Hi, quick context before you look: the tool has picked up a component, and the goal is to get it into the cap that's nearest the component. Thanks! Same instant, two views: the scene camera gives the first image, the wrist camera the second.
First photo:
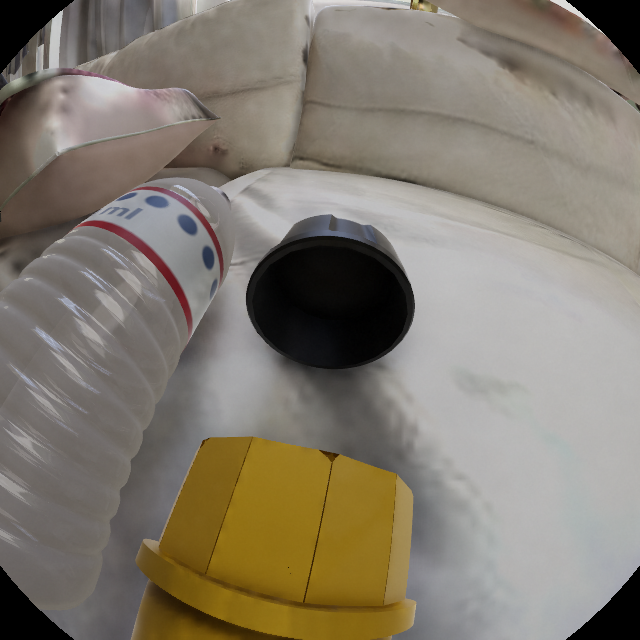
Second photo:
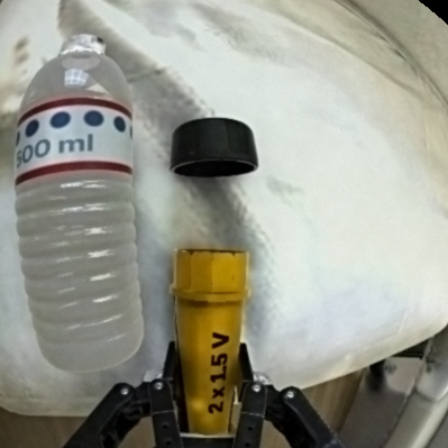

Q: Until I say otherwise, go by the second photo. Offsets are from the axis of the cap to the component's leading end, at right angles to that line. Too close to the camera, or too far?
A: Too far.
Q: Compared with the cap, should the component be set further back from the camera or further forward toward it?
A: Further forward
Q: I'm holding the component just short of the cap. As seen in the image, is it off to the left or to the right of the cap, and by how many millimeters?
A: To the left, 3.5 mm
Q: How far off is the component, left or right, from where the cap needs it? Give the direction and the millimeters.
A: 3.5 mm left
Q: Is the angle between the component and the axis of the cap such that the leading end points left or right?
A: right
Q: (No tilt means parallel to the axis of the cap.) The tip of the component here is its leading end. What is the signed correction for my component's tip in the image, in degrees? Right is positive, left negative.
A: -4°
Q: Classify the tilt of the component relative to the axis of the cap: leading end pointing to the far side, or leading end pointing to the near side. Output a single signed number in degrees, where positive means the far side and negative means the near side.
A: +4
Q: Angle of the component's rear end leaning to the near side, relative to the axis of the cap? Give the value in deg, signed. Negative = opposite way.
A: +4
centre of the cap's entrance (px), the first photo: [328, 316]
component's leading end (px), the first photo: [300, 487]
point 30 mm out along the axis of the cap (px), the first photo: [319, 402]
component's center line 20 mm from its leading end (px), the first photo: [278, 576]
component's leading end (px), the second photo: [211, 250]
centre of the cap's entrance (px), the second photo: [214, 169]
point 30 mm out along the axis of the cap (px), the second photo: [216, 219]
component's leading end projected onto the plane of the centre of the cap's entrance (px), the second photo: [208, 171]
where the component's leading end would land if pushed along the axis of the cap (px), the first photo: [321, 328]
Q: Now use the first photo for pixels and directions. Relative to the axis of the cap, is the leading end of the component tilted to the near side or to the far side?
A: far side
